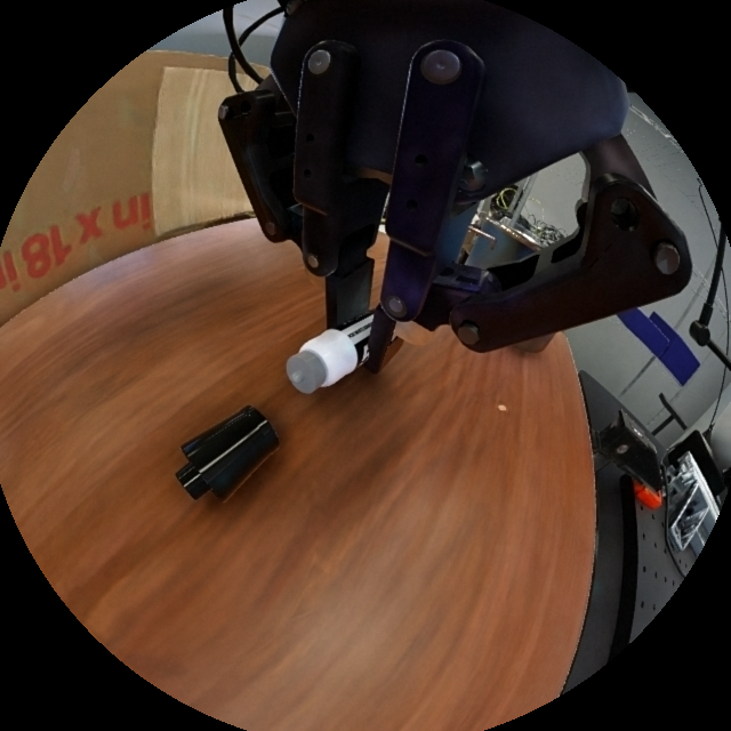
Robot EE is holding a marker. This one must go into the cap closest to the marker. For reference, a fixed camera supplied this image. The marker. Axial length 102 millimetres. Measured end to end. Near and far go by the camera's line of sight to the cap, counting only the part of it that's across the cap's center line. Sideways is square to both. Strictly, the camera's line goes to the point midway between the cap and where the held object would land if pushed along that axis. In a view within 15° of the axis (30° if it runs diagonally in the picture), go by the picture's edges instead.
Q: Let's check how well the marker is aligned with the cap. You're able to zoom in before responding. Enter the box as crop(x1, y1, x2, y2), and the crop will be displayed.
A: crop(180, 300, 360, 480)
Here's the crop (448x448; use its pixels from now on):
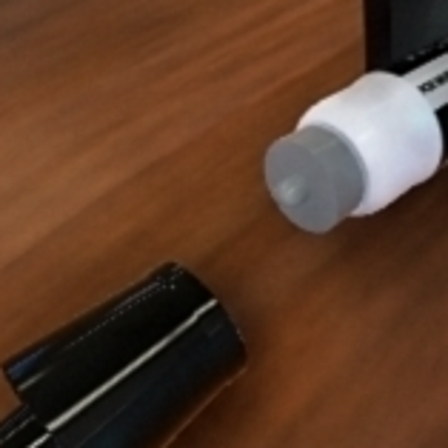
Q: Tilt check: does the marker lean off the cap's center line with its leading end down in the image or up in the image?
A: Up
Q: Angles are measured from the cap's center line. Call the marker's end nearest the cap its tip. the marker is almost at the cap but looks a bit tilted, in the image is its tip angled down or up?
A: its tip is angled up.
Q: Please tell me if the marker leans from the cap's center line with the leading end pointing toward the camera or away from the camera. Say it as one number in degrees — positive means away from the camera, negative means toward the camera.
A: -4
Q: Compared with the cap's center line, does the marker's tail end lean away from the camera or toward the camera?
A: Away
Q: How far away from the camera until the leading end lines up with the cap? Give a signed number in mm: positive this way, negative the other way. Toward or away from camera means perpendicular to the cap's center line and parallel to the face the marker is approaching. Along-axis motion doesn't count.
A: +4
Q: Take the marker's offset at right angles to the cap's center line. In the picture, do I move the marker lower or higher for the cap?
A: Move it lower in the picture.
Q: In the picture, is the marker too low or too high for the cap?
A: It's too high in the picture.
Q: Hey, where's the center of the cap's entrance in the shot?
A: (203, 316)
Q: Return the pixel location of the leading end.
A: (278, 201)
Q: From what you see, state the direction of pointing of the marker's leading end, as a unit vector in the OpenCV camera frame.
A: [-0.53, 0.41, -0.75]
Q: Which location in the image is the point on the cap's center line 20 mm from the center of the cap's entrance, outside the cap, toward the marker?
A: (318, 227)
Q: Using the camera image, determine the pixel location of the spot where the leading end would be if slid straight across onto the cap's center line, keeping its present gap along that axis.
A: (294, 245)
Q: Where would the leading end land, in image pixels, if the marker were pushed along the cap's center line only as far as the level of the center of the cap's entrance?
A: (181, 270)
